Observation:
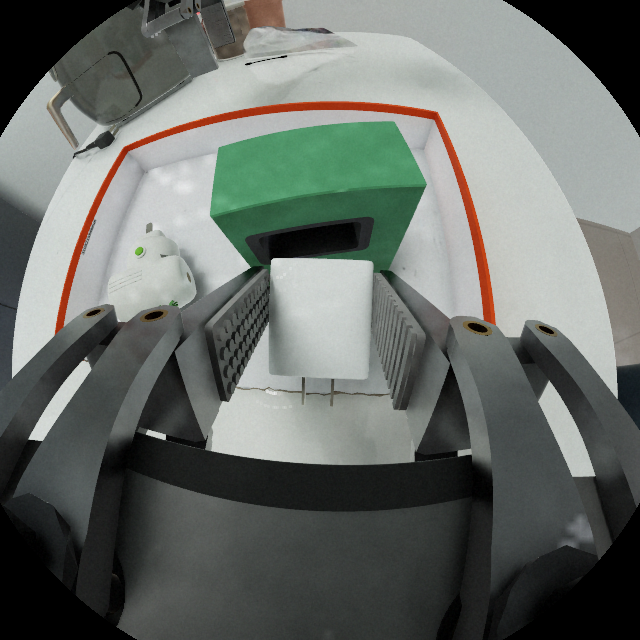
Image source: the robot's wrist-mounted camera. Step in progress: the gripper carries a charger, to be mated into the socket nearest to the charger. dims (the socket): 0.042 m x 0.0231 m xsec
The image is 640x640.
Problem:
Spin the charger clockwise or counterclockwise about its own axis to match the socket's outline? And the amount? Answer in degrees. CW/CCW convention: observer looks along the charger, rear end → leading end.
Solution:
0 degrees
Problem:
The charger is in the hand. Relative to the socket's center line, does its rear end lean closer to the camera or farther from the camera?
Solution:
Farther
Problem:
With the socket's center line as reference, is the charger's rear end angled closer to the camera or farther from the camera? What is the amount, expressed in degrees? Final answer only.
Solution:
15 degrees farther
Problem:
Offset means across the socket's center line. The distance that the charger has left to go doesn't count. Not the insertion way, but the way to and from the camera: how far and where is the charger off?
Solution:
3.7 mm too far from the camera
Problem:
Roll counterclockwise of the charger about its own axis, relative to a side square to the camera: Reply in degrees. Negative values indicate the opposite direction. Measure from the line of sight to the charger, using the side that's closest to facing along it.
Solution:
3
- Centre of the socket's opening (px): [311, 242]
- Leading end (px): [322, 262]
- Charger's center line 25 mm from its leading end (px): [320, 320]
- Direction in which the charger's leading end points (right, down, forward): [0.04, -1.00, -0.06]
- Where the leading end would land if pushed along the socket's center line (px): [320, 245]
